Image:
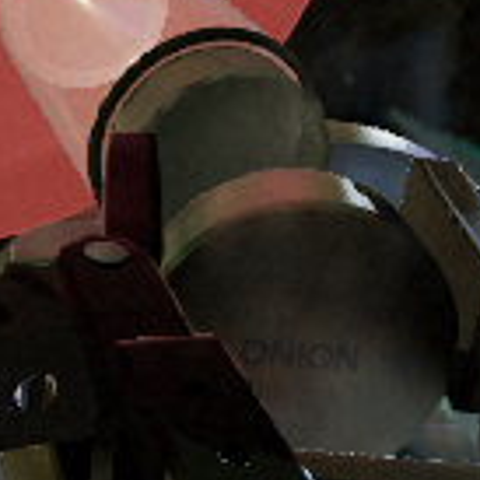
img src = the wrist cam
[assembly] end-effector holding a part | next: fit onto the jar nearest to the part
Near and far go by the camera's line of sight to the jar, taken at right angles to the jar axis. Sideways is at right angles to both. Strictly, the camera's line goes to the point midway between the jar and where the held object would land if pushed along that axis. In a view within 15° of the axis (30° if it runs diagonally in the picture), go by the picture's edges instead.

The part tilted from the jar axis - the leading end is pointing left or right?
right

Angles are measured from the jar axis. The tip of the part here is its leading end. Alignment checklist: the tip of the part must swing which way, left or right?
left

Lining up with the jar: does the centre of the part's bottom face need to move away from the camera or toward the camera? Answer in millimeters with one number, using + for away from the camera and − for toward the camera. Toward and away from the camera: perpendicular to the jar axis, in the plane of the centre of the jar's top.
-3.5

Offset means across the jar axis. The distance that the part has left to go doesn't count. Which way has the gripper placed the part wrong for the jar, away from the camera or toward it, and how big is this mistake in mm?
Away from the camera, 3.5 mm.

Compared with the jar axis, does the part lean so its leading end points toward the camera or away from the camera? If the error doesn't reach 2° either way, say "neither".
away

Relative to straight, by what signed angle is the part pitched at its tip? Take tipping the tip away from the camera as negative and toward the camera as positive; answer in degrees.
-16°
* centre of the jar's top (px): (229, 171)
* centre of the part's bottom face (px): (283, 309)
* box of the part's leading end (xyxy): [134, 168, 433, 439]
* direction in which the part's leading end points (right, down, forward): [-0.03, -0.31, 0.95]
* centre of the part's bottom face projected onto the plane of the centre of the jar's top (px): (207, 212)
